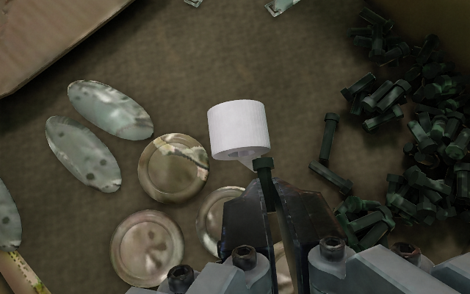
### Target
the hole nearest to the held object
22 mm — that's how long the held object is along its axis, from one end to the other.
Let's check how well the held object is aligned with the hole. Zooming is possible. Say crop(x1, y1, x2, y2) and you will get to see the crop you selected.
crop(210, 120, 320, 230)
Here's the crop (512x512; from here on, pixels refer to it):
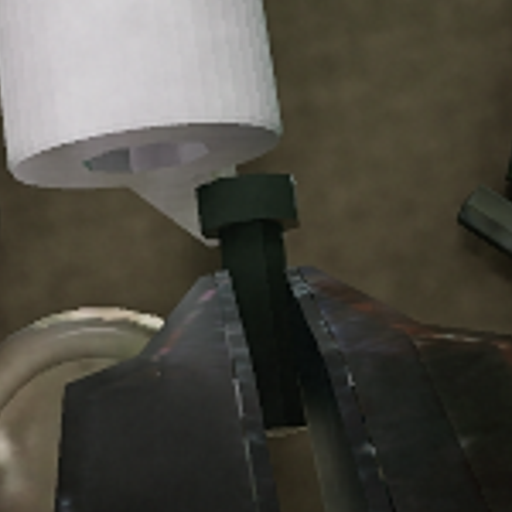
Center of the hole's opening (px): [146, 157]
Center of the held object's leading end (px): [245, 185]
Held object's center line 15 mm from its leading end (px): [265, 354]
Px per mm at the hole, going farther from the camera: 2.3
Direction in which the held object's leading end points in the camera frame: [-0.10, -0.96, 0.26]
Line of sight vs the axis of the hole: 78.1°
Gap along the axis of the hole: 4.2 mm
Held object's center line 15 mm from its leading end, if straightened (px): [270, 354]
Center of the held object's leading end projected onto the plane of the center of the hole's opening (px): [238, 139]
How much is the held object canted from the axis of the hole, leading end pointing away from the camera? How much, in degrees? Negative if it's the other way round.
1.9
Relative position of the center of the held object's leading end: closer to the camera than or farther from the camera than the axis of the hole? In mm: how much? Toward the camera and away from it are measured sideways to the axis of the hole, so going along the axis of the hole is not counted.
2.3 mm closer
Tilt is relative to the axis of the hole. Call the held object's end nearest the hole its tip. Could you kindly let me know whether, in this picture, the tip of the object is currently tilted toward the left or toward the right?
The tip is tilted toward the right.
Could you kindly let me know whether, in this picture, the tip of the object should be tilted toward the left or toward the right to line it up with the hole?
The tip should be tilted toward the left.
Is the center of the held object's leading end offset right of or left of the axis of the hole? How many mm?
8.5 mm right
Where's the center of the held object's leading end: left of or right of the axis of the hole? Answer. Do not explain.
Right
